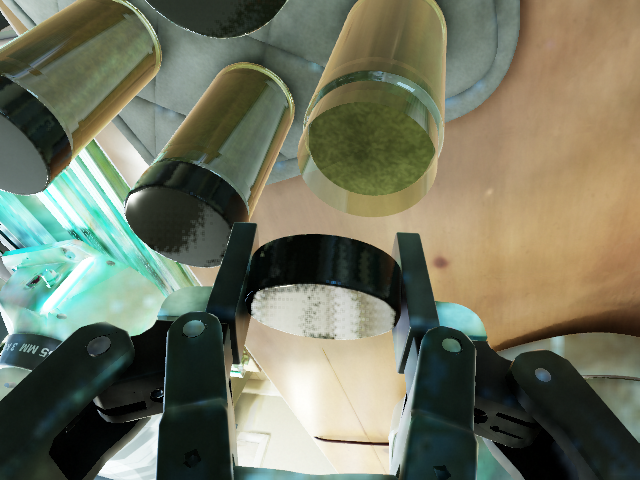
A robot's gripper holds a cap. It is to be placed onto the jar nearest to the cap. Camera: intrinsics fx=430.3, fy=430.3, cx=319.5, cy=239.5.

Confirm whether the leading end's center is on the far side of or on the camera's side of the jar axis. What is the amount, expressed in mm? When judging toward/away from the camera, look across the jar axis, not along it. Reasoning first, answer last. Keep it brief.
Leading end at (325, 272), jar at (369, 148)
Gap along the axis ≈ 30.1 mm
Pushed straight on, it lands at (342, 204)
Its miss has a component of 60.4 px away from the camera
Scale that way ≈ 2.45 px/mm
Offset = 60.4 / 2.45 = 24.7 mm
So: far side, 24.7 mm
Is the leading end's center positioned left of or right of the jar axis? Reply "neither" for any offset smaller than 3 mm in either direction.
left
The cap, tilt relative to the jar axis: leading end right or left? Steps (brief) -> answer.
Leading end at (325, 272)
10 mm back along its center line: (322, 303)
If it were straight, that would be at (318, 299)
The difference has a component of 4.5 px right
At about 3.55 px/mm, that's 4.5 / 3.55 = 1.3 mm
Its rear end leans asin(1.3 / 10) = 7° that way, so its leading end points left
So: left
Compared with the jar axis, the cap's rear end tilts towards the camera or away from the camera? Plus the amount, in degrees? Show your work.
Leading end at (325, 272)
10 mm back along its center line: (322, 303)
If it were straight, that would be at (318, 299)
The difference has a component of 4.2 px away from the camera
At about 2.01 px/mm, that's 4.2 / 2.01 = 2.1 mm
Its rear end leans asin(2.1 / 10) = 12° that way, so its leading end points towards the camera
So: away, 12 degrees
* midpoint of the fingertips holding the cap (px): (325, 247)
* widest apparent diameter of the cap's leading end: 151 px
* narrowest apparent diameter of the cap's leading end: 66 px
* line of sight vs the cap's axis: 64 degrees
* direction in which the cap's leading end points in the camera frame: [0.10, -0.86, 0.50]
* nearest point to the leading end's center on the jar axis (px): (354, 216)
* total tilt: 14 degrees
